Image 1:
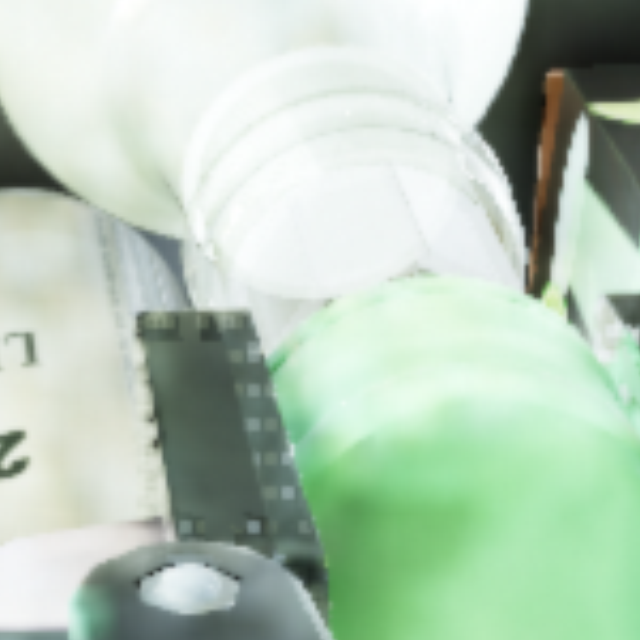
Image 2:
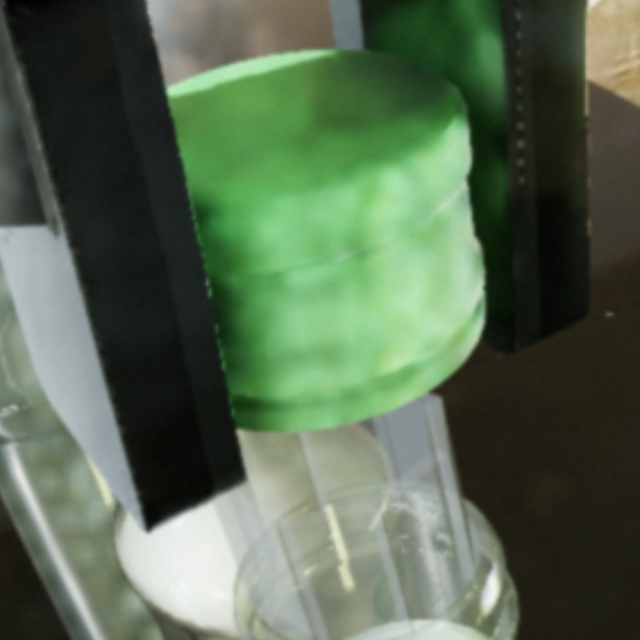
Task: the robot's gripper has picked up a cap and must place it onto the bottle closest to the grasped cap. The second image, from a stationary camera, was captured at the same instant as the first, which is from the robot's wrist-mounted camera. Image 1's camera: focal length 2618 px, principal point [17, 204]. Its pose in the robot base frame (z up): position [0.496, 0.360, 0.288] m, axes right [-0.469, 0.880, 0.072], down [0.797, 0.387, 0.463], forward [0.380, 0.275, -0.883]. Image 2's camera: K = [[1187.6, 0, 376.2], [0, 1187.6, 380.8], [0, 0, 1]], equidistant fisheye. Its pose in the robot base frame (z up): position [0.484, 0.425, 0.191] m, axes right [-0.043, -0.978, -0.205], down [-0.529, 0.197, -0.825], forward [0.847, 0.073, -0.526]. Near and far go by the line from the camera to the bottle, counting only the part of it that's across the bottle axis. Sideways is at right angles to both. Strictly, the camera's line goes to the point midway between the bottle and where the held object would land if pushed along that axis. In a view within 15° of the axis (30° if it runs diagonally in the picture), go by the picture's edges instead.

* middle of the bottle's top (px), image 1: [402, 381]
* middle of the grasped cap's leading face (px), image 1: [423, 451]
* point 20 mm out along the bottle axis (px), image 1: [468, 551]
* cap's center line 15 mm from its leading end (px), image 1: [469, 571]
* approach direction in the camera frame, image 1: [-0.07, -0.46, 0.88]
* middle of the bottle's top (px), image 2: [328, 445]
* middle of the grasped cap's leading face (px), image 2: [316, 328]
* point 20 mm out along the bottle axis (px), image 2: [265, 221]
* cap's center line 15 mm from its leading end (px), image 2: [281, 145]
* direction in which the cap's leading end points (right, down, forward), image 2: [0.13, 0.80, 0.58]
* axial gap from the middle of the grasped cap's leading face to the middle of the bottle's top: 11 mm
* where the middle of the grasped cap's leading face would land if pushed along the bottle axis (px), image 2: [348, 448]
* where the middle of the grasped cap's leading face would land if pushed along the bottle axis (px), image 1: [389, 362]

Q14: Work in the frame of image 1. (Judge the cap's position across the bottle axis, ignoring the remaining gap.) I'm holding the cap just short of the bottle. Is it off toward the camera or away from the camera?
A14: It's off toward the camera.

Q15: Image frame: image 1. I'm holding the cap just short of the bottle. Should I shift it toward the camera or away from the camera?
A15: I should shift it away from the camera.

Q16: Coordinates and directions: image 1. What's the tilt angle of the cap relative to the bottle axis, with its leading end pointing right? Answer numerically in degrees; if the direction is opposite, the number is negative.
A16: 0

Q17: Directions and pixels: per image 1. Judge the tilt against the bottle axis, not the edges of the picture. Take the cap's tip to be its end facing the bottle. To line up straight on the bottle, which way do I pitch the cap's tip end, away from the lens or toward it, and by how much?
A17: Toward the lens, 6°

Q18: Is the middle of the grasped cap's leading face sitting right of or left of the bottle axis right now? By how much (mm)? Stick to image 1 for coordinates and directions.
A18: 0 mm

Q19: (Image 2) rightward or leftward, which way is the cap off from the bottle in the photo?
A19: rightward

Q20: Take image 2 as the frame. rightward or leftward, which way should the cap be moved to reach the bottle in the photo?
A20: leftward
